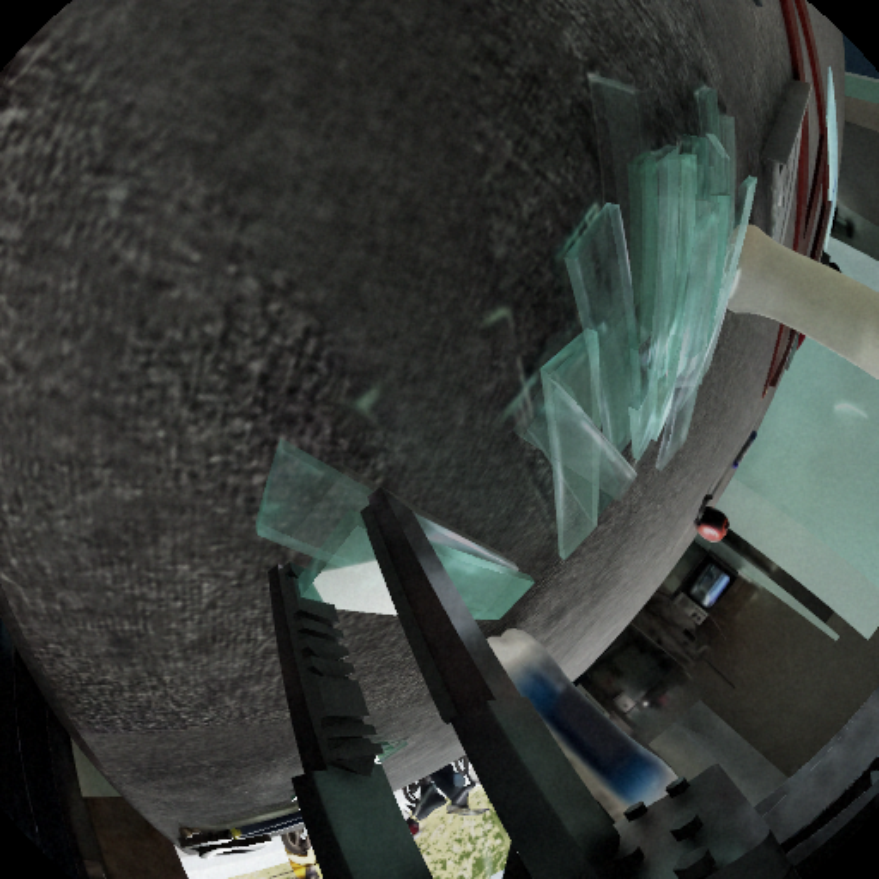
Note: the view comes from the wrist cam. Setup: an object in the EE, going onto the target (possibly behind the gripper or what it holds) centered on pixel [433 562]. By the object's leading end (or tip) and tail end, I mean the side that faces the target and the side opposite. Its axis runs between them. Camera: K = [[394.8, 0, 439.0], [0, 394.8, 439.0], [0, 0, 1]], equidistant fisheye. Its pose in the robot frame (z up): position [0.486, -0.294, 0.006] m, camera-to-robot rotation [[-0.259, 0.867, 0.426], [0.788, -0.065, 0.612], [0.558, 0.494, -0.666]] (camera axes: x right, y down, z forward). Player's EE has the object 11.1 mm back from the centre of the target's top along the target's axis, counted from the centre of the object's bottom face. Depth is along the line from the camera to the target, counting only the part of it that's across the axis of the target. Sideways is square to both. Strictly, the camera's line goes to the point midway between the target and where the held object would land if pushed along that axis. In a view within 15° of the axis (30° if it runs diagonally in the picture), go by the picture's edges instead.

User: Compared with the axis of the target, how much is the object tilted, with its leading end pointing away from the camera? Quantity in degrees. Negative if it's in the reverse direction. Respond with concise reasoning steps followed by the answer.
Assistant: Leading end at [452, 584]
10 mm back along its center line: [471, 606]
If it were straight, that would be at [470, 606]
The difference has a component of 0.7 px away from the camera
At about 1.12 px/mm, that's 0.7 / 1.12 = 0.6 mm
Its tail end leans asin(0.6 / 10) = 3° that way, so its leading end points toward the camera
Final answer: -3
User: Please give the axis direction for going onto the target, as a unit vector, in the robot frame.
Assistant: [0.00, 0.00, -1.00]
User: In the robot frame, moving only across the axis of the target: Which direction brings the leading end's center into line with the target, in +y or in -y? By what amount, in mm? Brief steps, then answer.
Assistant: Move right ≈ -0.2 mm, along [-0.63, 0.77, 0.00]
Move away from the camera ≈ -0.1 mm, along [0.77, 0.63, 0.00]
y: -0.2 × 0.77 + -0.1 × 0.63 = -0.2 mm
Final answer: -y, 0.2 mm
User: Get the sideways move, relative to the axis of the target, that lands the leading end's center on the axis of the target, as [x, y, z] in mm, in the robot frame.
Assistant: [0.0, -0.2, 0.0]
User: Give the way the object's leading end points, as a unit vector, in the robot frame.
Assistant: [-0.05, -0.04, -1.00]
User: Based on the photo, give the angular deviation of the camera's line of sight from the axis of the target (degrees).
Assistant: 61°
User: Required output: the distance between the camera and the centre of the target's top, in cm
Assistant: 13.6 cm
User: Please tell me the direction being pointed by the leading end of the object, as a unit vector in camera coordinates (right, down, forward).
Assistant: [-0.58, -0.53, 0.62]
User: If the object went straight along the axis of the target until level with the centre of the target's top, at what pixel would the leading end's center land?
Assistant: [433, 562]
